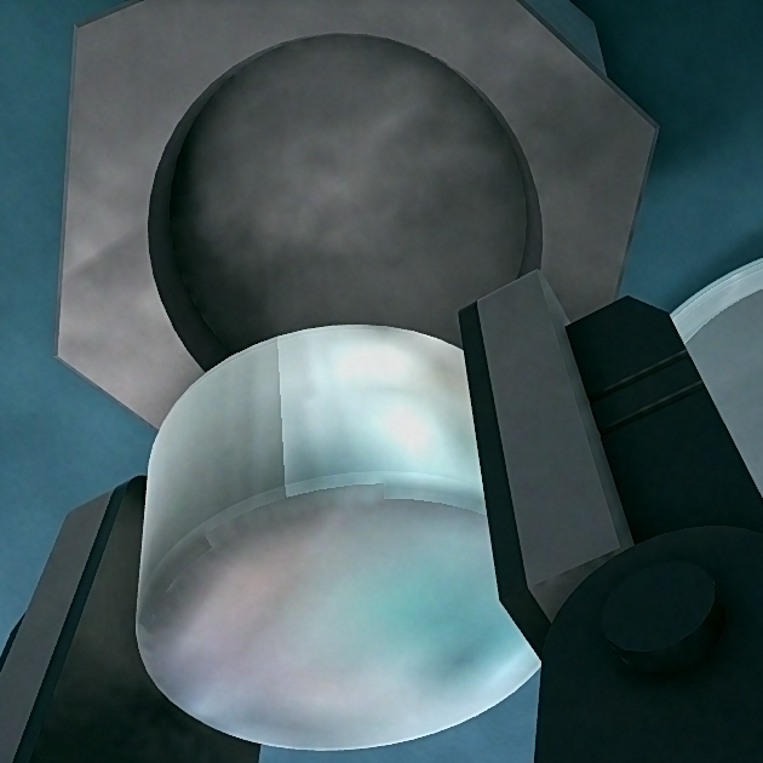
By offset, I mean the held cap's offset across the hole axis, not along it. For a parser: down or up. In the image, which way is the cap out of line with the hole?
down
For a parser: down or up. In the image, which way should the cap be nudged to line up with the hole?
up
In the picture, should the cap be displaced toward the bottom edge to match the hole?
No
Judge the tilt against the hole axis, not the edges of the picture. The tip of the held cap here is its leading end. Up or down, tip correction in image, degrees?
Down 24°
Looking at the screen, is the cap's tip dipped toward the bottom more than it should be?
No
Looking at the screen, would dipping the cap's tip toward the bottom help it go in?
Yes
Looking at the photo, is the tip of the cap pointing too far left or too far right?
It's pointing too far left.
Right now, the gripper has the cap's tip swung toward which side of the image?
Left
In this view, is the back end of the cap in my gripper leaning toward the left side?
No
